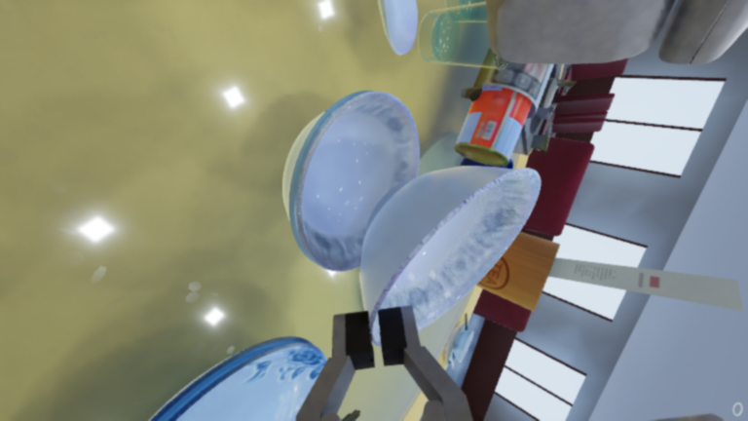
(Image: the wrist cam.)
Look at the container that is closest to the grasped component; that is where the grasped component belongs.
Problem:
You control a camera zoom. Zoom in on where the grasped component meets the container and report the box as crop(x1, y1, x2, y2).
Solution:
crop(180, 0, 560, 380)
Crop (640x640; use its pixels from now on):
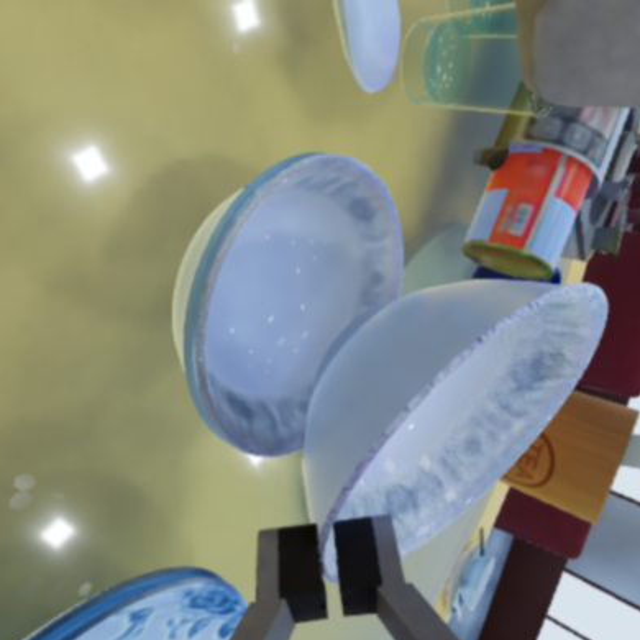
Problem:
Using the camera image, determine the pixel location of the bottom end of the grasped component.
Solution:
(371, 358)
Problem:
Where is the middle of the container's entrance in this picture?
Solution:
(324, 317)
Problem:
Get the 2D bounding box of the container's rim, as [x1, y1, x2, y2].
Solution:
[206, 162, 400, 450]
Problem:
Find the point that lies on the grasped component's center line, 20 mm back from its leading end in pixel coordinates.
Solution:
(409, 393)
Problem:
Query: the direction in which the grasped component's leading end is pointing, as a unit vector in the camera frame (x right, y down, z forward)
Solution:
[-0.58, -0.59, 0.56]
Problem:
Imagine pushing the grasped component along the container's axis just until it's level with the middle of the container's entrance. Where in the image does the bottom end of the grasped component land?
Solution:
(320, 339)
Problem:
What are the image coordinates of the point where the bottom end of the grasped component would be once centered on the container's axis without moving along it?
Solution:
(376, 334)
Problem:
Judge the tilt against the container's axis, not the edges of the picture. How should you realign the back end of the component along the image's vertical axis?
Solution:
Tilt it up
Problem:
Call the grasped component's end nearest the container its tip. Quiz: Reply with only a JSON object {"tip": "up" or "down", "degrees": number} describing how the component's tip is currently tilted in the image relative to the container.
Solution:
{"tip": "up", "degrees": 19.3}
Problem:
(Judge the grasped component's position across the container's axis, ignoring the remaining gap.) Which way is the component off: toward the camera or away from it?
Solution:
Away from the camera, 2.7 mm.
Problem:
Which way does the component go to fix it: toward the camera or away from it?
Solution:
Toward the camera, 2.7 mm.
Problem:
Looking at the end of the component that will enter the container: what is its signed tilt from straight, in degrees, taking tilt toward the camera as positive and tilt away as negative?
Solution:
-4.9°
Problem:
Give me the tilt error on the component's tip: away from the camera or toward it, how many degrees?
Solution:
Away from the camera, 4.9°
